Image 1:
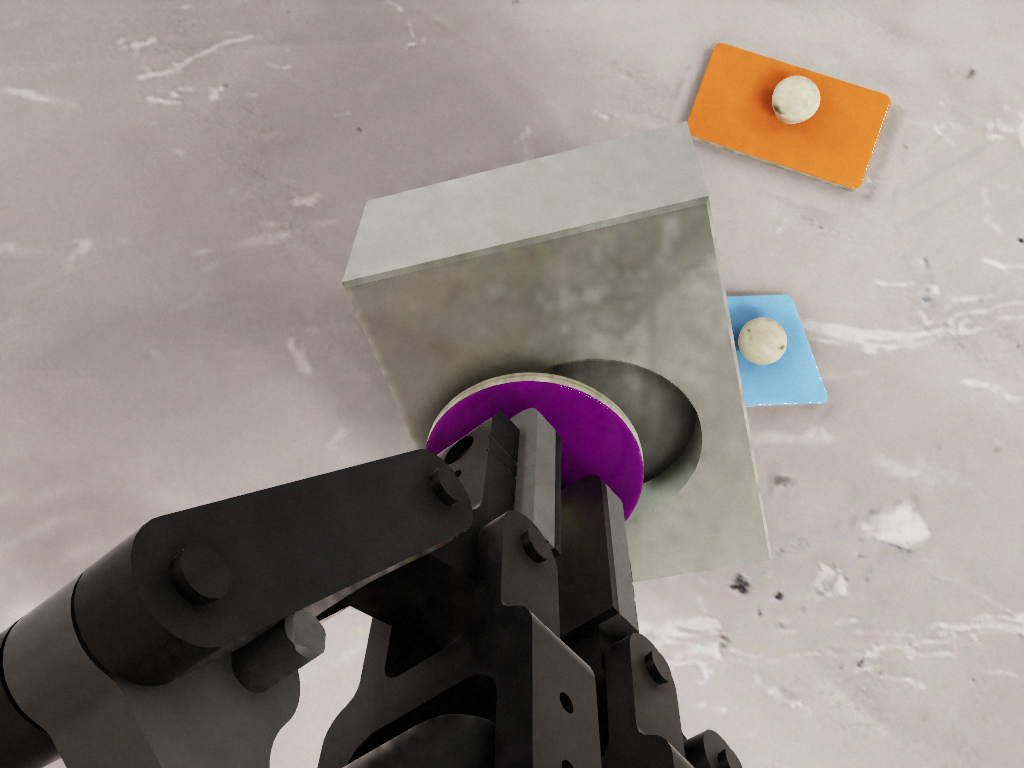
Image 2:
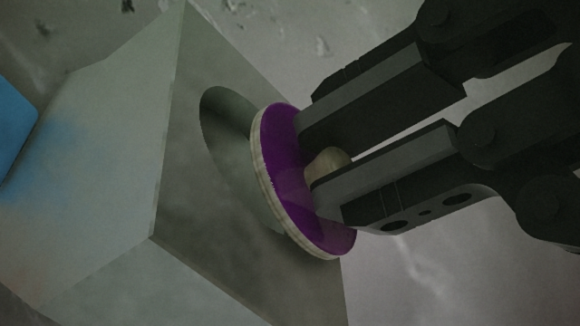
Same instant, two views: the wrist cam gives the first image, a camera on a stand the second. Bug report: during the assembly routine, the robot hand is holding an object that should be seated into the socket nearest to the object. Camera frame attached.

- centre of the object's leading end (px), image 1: (533, 464)
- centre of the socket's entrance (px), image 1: (591, 447)
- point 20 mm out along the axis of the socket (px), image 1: (595, 519)
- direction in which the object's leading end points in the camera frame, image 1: [0.08, -0.52, 0.85]
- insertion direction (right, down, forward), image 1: [0.02, -0.61, 0.79]
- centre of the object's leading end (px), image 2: (301, 181)
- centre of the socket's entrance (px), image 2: (258, 159)
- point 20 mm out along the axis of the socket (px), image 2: (321, 118)
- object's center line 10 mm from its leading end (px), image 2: (333, 166)
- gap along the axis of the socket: 5.1 mm
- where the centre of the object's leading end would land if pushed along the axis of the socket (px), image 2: (286, 191)
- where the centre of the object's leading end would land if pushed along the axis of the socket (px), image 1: (533, 446)
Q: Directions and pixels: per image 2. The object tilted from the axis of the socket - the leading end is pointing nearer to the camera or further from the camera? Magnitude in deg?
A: further, 4 degrees
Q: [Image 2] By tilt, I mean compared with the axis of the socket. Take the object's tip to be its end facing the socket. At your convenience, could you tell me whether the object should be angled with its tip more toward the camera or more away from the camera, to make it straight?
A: Toward
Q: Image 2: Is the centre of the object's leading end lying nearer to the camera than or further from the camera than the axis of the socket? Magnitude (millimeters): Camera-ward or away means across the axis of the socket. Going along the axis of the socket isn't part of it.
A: further, 4.0 mm
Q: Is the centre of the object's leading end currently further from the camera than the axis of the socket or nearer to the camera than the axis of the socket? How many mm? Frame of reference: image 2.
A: further, 4.0 mm
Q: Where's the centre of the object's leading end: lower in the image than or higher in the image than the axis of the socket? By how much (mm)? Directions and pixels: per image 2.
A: lower, 10.7 mm
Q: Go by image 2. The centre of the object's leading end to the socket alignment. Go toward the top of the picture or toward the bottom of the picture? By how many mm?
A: up, 10.7 mm
